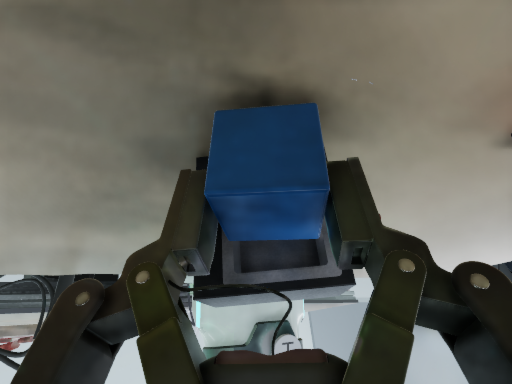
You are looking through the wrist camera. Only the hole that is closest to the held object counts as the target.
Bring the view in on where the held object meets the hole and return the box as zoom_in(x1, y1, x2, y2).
zoom_in(190, 90, 420, 320)
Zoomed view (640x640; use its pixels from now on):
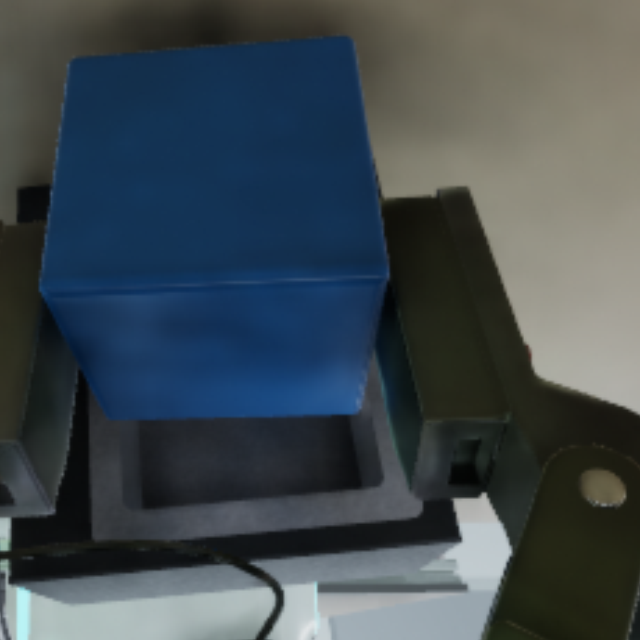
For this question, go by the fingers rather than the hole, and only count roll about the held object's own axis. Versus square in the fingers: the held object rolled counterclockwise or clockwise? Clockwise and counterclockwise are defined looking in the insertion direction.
Clockwise
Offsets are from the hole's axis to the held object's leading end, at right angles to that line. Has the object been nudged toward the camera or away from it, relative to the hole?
Away from it
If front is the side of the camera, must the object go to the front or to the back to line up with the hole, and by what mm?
To the front, 12.4 mm.
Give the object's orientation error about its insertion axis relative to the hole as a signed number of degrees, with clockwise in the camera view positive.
5°
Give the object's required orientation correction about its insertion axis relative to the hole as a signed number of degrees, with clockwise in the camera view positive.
-5°
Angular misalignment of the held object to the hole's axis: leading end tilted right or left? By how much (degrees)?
Right, 1°
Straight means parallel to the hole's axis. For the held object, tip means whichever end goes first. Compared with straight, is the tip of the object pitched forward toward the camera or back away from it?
The tip is pitched forward toward the camera.
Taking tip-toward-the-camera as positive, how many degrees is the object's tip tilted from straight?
5 degrees
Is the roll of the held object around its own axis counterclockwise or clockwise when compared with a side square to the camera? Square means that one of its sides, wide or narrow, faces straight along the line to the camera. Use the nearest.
Clockwise
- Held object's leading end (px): [228, 310]
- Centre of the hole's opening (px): [238, 376]
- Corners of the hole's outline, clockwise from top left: [113, 282], [341, 256], [385, 486], [122, 512]
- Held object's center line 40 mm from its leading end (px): [214, 188]
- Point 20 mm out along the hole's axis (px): [235, 339]
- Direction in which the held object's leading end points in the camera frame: [0.11, 0.53, 0.84]
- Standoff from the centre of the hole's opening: 5.9 mm
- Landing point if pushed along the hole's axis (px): [230, 321]
